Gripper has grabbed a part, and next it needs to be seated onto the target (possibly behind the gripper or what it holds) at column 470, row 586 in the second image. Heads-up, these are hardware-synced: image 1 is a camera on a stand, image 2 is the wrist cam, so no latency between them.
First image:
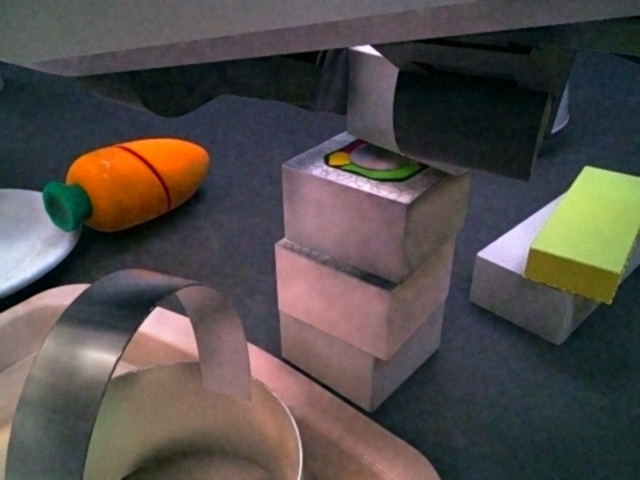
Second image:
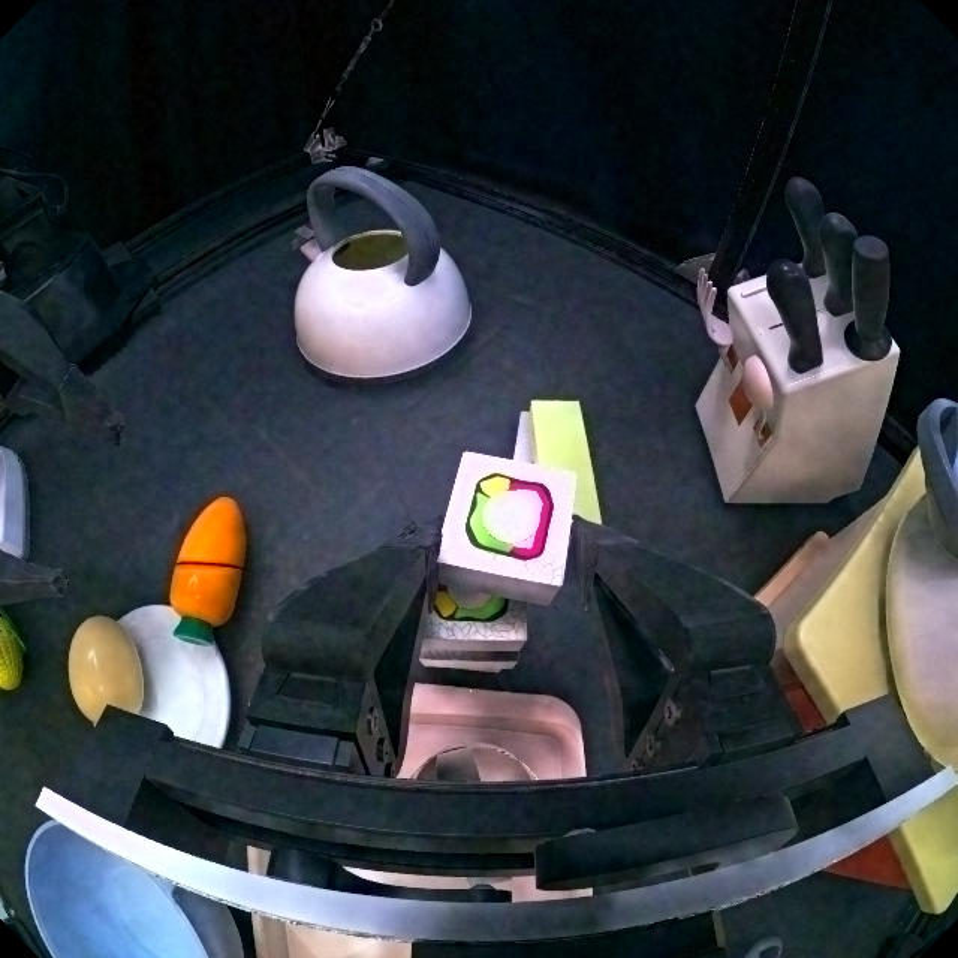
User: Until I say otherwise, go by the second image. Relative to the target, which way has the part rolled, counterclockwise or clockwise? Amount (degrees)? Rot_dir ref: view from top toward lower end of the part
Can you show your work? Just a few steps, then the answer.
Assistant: Across its lower end, its midline runs from (451, 533) to (557, 554)
Matched to the target, that would run from (450, 542) to (557, 544)
So it's rolled about 11° clockwise
Answer: clockwise, 11°
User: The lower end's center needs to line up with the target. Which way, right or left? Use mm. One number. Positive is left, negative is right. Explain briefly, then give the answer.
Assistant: Lower end at (504, 543), target at (470, 586)
Gap along the axis ≈ 3.7 mm
Pushed straight on, it lands at (503, 547)
Its miss has a component of 28.6 px right
Scale that way ≈ 2.93 px/mm
Offset = 28.6 / 2.93 = 9.8 mm
Answer: 9.8
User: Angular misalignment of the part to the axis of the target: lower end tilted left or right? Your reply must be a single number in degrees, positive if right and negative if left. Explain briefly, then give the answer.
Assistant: Lower end at (504, 543)
20 mm back along its center line: (509, 519)
If it were straight, that would be at (509, 518)
The difference has a component of 0.3 px right
At about 3.32 px/mm, that's 0.3 / 3.32 = 0.1 mm
Its top leans asin(0.1 / 20) = 0° that way
Answer: 0
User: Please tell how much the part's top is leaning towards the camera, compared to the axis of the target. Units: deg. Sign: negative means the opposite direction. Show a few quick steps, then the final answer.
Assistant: If it were straight, the part would be seen about 23° from end-on
It's seen about 22° from end-on
Its top leans 23 - 22 = 1° towards the camera, so its lower end points away from the camera
Answer: 1
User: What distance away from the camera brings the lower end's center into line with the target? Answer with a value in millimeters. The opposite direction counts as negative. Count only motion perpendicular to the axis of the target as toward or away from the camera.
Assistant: -15.3
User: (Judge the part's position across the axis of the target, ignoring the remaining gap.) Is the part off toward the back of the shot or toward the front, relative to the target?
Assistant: Toward the back
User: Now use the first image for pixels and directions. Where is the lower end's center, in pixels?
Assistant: (443, 136)
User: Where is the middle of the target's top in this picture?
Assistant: (379, 156)
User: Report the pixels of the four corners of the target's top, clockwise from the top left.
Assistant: (278, 162), (358, 122), (476, 150), (408, 202)
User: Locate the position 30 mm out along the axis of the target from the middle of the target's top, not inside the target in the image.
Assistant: (385, 38)
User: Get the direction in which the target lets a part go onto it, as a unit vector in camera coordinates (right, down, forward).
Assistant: [0.01, 0.85, 0.52]
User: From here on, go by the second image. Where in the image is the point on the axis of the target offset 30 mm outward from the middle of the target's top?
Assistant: (470, 554)
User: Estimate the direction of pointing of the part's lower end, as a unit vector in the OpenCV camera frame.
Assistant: [-0.02, 0.50, 0.87]
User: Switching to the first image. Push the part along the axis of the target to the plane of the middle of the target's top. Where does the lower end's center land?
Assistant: (442, 149)
